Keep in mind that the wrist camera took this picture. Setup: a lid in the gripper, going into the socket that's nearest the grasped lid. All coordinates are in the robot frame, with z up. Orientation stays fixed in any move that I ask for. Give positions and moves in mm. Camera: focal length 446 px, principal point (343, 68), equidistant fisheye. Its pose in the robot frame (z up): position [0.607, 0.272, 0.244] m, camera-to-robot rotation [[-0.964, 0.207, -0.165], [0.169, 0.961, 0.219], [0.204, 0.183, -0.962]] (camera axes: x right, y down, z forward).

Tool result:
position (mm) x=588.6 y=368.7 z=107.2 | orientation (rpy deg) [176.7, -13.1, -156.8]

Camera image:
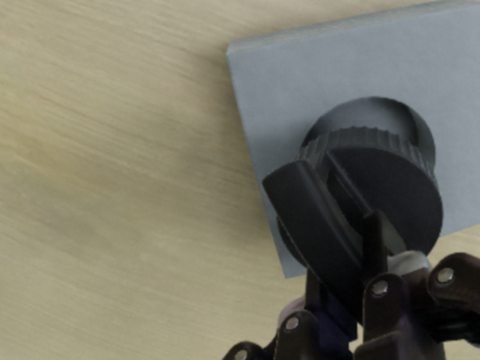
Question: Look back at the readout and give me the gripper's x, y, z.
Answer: x=588.6 y=368.7 z=107.2

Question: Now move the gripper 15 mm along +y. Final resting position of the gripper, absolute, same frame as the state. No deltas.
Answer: x=588.6 y=383.7 z=107.2

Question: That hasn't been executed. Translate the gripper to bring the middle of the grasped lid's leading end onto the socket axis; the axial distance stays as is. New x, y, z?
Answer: x=577.9 y=366.0 z=107.2
